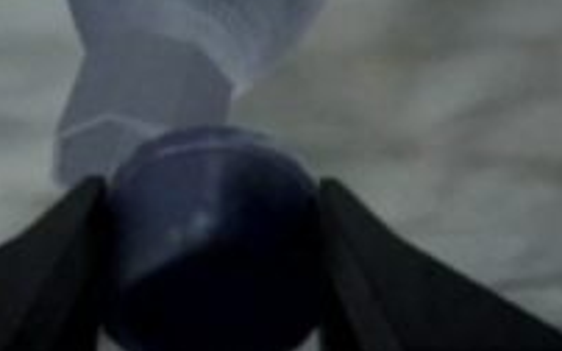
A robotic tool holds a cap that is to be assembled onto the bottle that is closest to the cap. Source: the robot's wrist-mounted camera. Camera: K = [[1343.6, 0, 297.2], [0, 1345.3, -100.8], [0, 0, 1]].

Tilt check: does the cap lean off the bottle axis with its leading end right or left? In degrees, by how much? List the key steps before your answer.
Leading end at x=213, y=193
20 mm back along its center line: x=209, y=295
If it were straight, that would be at x=188, y=295
The difference has a component of 20.5 px right
At about 6.75 px/mm, that's 20.5 / 6.75 = 3.0 mm
Its rear end leans asin(3.0 / 20) = 9° that way, so its leading end points left
=> 9° left
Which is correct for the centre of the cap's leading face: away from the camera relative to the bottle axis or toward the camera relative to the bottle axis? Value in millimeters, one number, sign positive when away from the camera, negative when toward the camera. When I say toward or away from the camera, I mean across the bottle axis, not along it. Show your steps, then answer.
Leading end at x=213, y=193, bottle at x=130, y=174
Gap along the axis ≈ 9.9 mm
Pushed straight on, it lands at x=223, y=147
Its miss has a component of 50.5 px toward the camera
Scale that way ≈ 3.98 px/mm
Offset = 50.5 / 3.98 = 12.7 mm
=> -12.7
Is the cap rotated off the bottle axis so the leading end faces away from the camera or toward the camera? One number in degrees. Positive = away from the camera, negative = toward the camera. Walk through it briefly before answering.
Leading end at x=213, y=193
20 mm back along its center line: x=209, y=295
If it were straight, that would be at x=188, y=295
The difference has a component of 4.3 px toward the camera
At about 4.16 px/mm, that's 4.3 / 4.16 = 1.0 mm
Its rear end leans asin(1.0 / 20) = 3° that way, so its leading end points away from the camera
=> +3
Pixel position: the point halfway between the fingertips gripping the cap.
x=211, y=210
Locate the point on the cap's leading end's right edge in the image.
x=314, y=207
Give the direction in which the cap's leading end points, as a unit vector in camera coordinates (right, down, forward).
[-0.03, -0.58, 0.81]
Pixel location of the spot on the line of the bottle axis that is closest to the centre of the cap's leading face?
x=116, y=219
